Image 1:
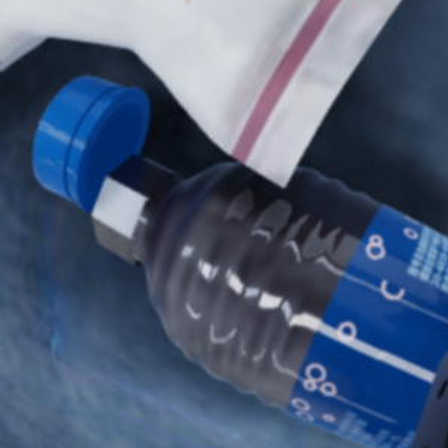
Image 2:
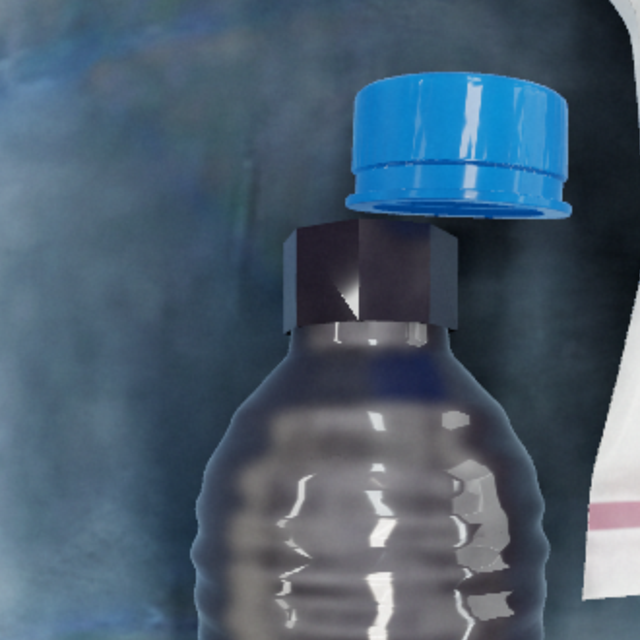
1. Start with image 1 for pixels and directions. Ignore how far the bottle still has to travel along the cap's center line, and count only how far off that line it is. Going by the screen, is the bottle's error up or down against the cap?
The error is down on the screen.

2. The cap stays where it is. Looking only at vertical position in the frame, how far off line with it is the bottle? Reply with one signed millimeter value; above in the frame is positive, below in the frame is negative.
-10.6 mm

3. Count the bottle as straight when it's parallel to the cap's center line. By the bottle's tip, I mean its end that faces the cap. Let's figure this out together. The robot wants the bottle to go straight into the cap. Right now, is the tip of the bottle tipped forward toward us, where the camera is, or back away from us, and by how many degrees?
Back away from us, 10 degrees.

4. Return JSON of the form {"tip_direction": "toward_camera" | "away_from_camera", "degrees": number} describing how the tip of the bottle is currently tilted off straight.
{"tip_direction": "away_from_camera", "degrees": 10}

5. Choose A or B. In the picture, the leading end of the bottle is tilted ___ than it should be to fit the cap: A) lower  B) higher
B

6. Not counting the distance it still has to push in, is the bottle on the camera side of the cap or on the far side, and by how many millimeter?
On the far side, 8.2 mm.
